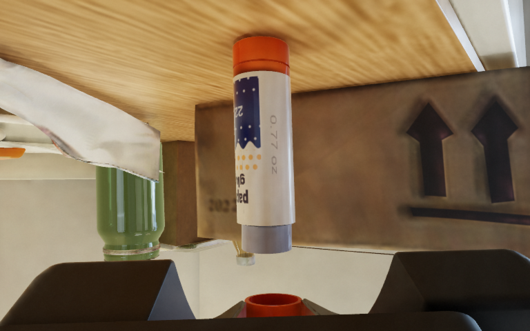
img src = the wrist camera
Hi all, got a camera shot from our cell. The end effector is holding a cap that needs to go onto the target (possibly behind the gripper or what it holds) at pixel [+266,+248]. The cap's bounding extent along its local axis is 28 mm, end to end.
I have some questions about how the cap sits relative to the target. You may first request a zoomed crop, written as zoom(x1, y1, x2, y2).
zoom(200, 191, 340, 331)
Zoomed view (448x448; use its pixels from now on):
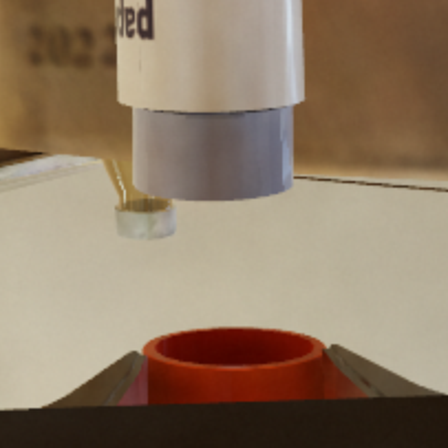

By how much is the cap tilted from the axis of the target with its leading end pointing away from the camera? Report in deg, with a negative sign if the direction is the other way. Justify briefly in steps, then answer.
Leading end at [234, 345]
10 mm back along its center line: [235, 419]
If it were straight, that would be at [235, 415]
The difference has a component of 3.9 px towards the camera
At about 3.0 px/mm, that's 3.9 / 3.0 = 1.3 mm
Its back end leans asin(1.3 / 10) = 7° that way, so its leading end points away from the camera
So: 7

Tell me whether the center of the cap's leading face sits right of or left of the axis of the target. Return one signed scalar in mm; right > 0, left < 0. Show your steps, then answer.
Leading end at [234, 345], target at [213, 182]
Gap along the axis ≈ 25.8 mm
Pushed straight on, it lands at [232, 167]
Its miss has a component of 18.9 px right
Scale that way ≈ 7.07 px/mm
Offset = 18.9 / 7.07 = 2.7 mm
So: 2.7

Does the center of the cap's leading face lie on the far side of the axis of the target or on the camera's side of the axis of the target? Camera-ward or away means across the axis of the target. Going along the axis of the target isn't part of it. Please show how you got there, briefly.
Leading end at [234, 345], target at [213, 182]
Gap along the axis ≈ 25.8 mm
Pushed straight on, it lands at [232, 167]
Its miss has a component of 15.1 px away from the camera
Scale that way ≈ 1.45 px/mm
Offset = 15.1 / 1.45 = 10.4 mm
So: far side
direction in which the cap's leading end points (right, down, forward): [-0.01, -0.99, 0.17]
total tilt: 8°
